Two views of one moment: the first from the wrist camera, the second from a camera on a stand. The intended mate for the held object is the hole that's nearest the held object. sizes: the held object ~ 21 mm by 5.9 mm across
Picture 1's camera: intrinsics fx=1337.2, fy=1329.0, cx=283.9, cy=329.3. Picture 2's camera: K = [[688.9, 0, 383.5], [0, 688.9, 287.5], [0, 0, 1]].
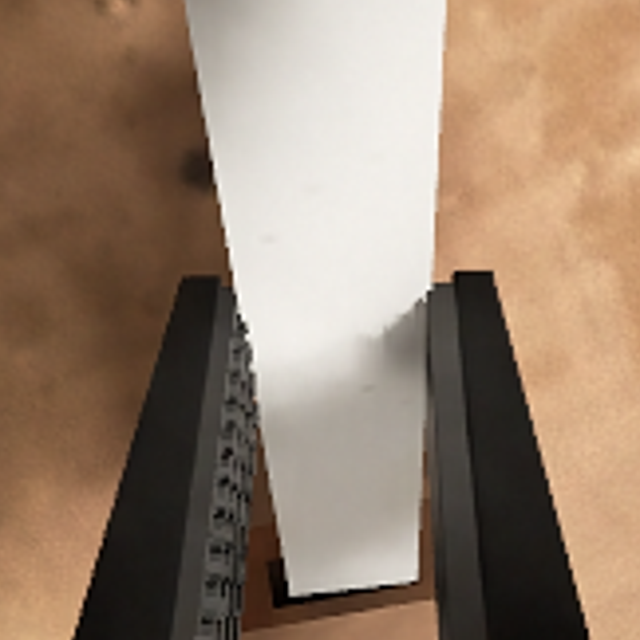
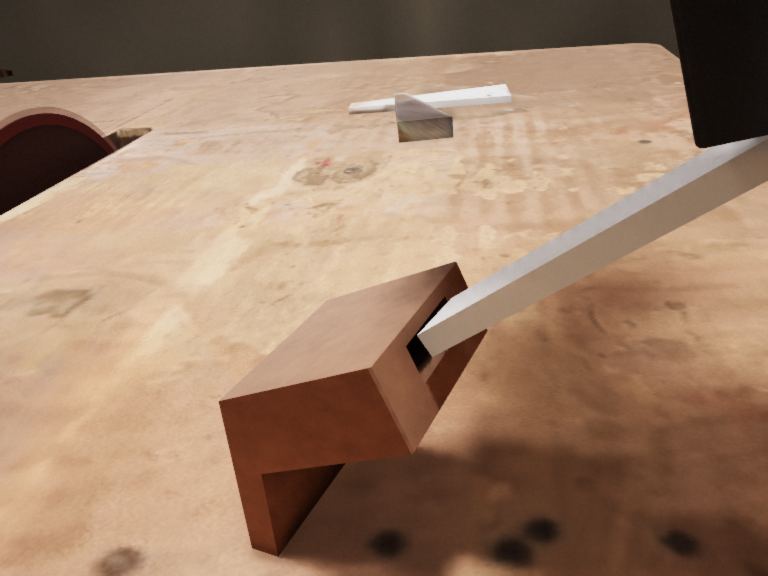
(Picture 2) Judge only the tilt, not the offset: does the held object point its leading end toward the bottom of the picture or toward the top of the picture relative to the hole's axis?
down
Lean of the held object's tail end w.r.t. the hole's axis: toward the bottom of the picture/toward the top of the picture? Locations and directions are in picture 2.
up
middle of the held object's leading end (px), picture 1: (351, 572)
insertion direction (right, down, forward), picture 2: [-0.81, 0.24, 0.54]
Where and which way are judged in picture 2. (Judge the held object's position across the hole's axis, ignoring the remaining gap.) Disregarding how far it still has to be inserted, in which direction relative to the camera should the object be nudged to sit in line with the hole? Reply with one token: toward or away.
away
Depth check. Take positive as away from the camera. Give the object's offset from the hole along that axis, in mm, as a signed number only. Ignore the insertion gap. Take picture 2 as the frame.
-2
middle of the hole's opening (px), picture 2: (435, 337)
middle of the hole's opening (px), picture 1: (342, 571)
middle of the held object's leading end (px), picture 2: (442, 326)
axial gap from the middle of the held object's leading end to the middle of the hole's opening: 0.004 m
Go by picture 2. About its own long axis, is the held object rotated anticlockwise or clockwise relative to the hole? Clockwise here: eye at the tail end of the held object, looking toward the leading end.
clockwise
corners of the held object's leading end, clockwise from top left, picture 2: (451, 298), (465, 317), (432, 357), (416, 335)
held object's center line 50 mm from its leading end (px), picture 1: (342, 436)
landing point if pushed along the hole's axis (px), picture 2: (428, 329)
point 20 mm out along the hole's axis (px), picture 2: (511, 319)
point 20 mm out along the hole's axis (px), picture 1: (335, 500)
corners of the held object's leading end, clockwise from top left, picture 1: (286, 562), (411, 548), (416, 581), (290, 596)
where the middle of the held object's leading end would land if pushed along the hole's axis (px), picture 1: (352, 585)
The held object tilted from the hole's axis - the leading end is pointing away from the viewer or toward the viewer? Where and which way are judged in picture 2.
away
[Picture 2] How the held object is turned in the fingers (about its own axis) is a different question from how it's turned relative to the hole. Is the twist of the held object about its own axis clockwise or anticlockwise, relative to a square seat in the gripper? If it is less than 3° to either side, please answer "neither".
anticlockwise
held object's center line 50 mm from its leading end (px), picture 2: (637, 217)
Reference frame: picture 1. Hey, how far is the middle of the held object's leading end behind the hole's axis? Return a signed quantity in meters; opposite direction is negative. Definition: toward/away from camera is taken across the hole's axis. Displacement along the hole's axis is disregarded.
-0.003
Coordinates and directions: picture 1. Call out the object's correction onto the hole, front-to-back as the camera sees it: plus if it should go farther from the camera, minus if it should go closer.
+3 mm
